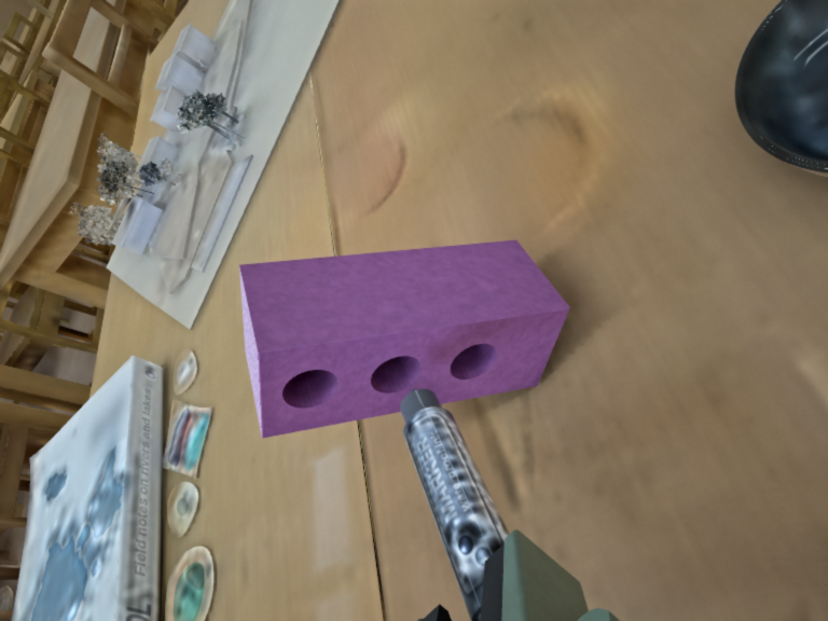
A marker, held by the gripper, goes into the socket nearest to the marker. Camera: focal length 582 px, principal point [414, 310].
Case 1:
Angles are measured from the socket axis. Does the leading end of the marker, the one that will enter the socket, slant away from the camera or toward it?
away

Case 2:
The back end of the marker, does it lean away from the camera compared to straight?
No

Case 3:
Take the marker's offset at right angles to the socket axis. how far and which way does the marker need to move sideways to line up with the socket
3.5 mm left

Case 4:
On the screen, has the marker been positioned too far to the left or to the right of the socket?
It has been positioned too far to the right.
